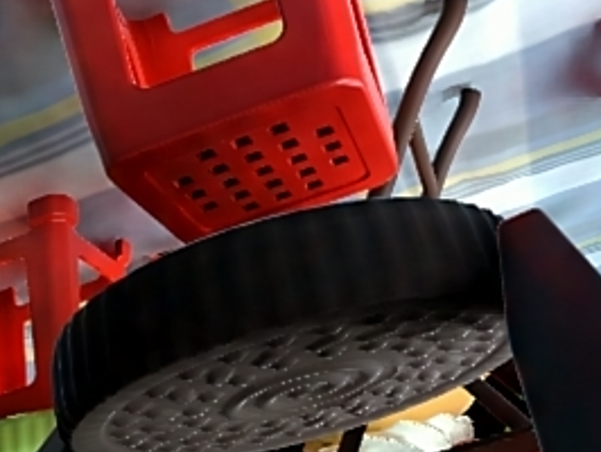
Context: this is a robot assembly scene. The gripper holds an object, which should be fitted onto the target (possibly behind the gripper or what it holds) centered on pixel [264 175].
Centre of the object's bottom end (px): (288, 304)
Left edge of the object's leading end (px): (57, 366)
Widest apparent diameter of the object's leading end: 476 px
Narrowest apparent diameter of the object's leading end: 157 px
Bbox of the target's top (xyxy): [89, 70, 407, 254]
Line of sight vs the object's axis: 72 degrees
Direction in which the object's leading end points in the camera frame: [-0.22, -0.78, 0.59]
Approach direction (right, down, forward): [-0.22, -0.78, 0.58]
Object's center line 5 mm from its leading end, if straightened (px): (301, 356)
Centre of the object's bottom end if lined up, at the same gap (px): (300, 310)
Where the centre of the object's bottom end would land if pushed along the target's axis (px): (252, 165)
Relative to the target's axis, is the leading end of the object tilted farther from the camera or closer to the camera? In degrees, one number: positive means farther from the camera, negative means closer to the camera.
1
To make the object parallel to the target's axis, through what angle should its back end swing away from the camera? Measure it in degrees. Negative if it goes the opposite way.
1
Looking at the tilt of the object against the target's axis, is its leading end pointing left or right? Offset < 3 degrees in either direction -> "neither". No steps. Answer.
neither
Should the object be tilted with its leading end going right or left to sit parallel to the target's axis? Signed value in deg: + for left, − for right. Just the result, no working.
0
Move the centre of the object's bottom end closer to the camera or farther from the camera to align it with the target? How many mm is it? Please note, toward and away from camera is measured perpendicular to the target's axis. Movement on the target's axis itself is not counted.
3.1 mm farther
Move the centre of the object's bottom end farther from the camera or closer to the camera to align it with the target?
Farther
